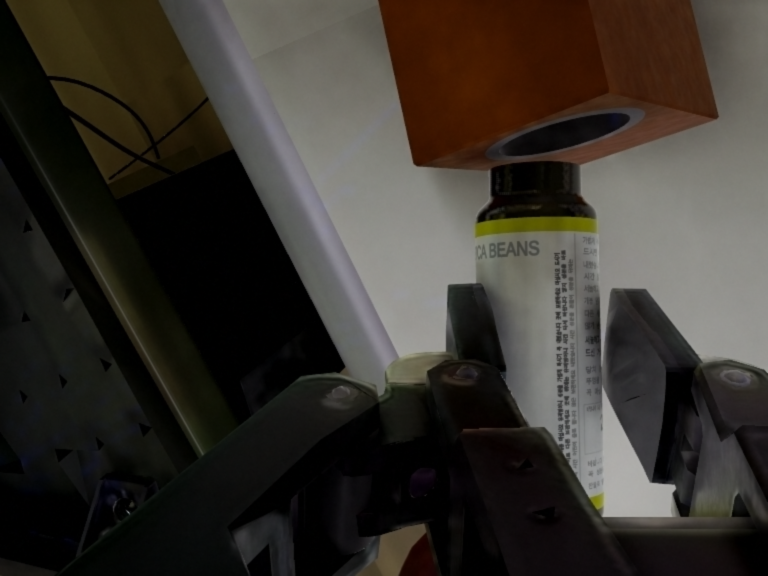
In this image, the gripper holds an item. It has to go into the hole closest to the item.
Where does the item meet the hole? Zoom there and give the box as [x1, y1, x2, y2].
[300, 20, 750, 470]
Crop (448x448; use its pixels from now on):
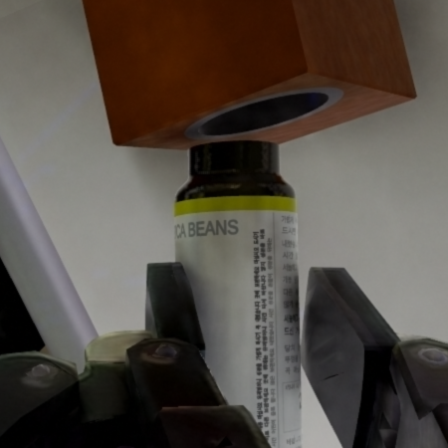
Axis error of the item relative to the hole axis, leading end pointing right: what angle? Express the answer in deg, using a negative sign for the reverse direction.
11
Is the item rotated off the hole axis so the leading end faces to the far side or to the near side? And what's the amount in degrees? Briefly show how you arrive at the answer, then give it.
If it were straight, the item would be seen about 80° from end-on
It's seen about 81° from end-on
Its back end leans 81 - 80 = 1° to the far side, so its leading end points to the near side
Answer: near side, 1°
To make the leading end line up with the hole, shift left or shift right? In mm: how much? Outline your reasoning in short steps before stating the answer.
Leading end at (233, 148), hole at (262, 115)
Gap along the axis ≈ 5.2 mm
Pushed straight in, it lands at (227, 123)
Its miss has a component of 35.7 px left
Scale that way ≈ 5.1 px/mm
Offset = 35.7 / 5.1 = 7.0 mm
Answer: right, 7.0 mm
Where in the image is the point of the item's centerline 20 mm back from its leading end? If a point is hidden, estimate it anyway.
(235, 247)
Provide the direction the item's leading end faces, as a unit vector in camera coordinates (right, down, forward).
[-0.02, -1.00, 0.03]
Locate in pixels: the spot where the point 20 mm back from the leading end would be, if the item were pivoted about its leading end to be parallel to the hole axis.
(255, 245)
